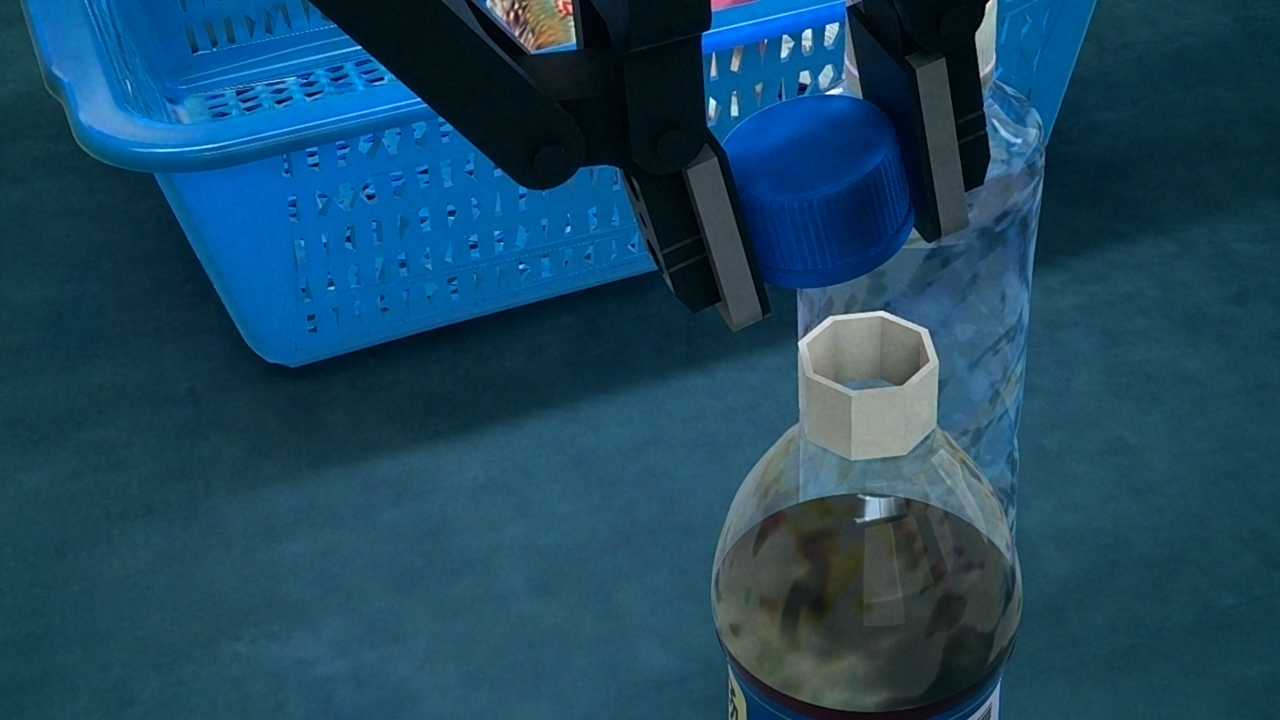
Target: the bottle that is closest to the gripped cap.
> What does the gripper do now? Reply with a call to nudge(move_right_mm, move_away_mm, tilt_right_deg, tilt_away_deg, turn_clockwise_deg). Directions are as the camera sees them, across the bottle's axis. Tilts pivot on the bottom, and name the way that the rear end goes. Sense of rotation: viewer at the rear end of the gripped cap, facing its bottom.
nudge(7.5, 3.9, 10, 4, 0)
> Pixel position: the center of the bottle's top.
(867, 352)
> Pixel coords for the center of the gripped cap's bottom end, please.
(823, 229)
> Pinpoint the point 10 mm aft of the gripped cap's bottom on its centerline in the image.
(812, 182)
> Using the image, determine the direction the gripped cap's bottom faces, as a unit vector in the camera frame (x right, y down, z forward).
[0.25, 0.73, 0.63]
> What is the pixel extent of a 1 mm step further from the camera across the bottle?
3.4
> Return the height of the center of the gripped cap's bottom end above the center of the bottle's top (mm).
29
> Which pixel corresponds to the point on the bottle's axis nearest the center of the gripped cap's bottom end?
(868, 216)
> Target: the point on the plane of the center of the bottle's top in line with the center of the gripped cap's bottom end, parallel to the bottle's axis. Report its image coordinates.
(824, 365)
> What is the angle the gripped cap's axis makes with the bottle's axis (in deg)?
11.1
